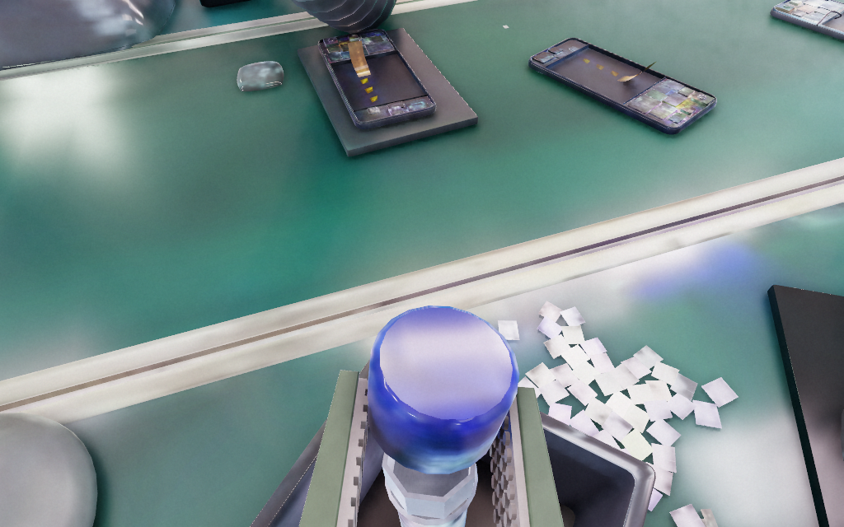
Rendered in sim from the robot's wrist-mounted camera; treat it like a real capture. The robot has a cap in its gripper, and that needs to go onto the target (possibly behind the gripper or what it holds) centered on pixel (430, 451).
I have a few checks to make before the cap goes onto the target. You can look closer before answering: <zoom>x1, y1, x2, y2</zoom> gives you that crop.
<zoom>290, 260, 550, 520</zoom>
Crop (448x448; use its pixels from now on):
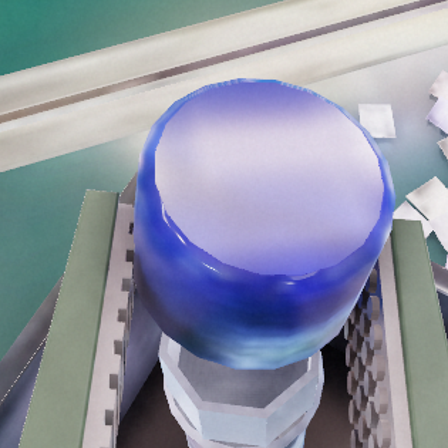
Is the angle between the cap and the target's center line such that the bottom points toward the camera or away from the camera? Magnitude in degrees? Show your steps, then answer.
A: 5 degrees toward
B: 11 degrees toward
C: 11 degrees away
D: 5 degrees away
Bottom at [246, 254]
20 mm back along its center line: [267, 176]
If it were straight, that would be at [244, 188]
The difference has a component of 12.5 px away from the camera
At about 6.8 px/mm, that's 12.5 / 6.8 = 1.8 mm
Its rear end leans asin(1.8 / 20) = 5° that way, so its bottom points toward the camera
Answer: A
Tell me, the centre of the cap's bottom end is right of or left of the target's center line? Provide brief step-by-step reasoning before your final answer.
Bottom at [246, 254], target at [241, 331]
Gap along the axis ≈ 26.8 mm
Pushed straight on, it lands at [247, 321]
Its miss has a component of 6.4 px right
Scale that way ≈ 5.84 px/mm
Offset = 6.4 / 5.84 = 1.1 mm
Answer: right
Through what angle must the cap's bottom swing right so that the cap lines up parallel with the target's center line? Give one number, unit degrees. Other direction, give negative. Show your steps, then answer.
Bottom at [246, 254]
20 mm back along its center line: [267, 176]
If it were straight, that would be at [244, 188]
The difference has a component of 24.0 px right
At about 7.6 px/mm, that's 24.0 / 7.6 = 3.2 mm
Its rear end leans asin(3.2 / 20) = 9° that way, so its bottom points left
Answer: 9
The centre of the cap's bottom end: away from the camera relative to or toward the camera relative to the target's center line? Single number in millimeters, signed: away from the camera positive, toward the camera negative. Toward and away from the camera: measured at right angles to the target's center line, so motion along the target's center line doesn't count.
1.5
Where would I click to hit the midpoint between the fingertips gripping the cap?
[246, 262]
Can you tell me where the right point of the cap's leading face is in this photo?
[359, 260]
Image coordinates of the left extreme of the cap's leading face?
[129, 248]
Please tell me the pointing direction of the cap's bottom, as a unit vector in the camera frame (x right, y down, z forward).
[-0.13, 0.71, 0.69]
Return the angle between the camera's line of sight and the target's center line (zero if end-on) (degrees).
20 degrees
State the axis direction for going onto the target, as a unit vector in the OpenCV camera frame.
[0.03, 0.65, 0.76]
